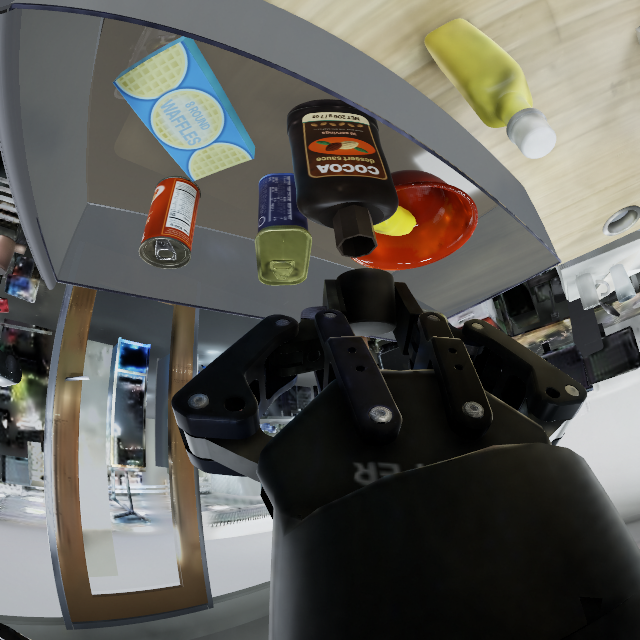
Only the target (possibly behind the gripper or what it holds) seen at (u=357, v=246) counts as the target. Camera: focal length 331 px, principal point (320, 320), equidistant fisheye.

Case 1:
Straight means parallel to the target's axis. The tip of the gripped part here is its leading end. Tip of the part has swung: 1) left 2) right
2
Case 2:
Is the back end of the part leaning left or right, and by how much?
Left, 7°
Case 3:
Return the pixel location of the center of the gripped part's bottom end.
(364, 280)
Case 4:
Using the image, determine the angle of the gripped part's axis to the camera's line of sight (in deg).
67
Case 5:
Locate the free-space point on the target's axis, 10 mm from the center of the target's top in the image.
(359, 260)
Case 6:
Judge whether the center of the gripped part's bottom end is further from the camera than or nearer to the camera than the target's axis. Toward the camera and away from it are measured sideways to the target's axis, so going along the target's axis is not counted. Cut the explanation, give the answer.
nearer
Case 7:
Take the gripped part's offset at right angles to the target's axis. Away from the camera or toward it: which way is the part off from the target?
toward
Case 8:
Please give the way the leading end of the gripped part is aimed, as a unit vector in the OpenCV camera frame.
[0.01, -0.96, 0.28]
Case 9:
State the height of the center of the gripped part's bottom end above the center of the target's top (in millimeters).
32.4
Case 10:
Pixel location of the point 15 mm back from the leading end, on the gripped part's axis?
(365, 307)
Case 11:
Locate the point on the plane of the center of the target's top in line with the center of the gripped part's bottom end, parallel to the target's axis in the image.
(355, 230)
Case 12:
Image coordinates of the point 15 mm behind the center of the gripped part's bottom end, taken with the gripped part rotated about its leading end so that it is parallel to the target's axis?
(369, 306)
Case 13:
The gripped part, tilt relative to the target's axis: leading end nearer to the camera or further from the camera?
nearer
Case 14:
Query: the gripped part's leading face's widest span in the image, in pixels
58
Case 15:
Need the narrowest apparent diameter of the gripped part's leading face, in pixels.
23
